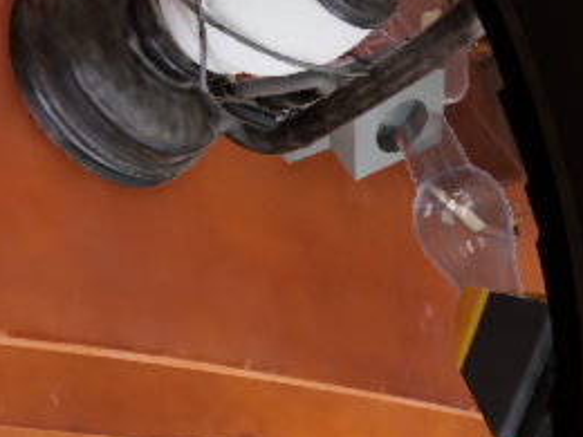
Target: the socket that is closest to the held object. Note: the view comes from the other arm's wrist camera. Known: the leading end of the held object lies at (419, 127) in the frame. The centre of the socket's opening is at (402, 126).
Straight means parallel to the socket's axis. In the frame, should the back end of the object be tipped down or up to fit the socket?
up

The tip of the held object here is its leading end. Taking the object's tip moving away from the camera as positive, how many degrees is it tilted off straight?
-6°

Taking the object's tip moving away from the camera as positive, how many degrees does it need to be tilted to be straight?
6°
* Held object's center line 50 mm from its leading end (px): (463, 222)
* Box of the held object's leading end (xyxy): [395, 109, 444, 143]
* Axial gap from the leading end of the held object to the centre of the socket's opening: 7.4 mm
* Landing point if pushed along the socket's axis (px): (411, 116)
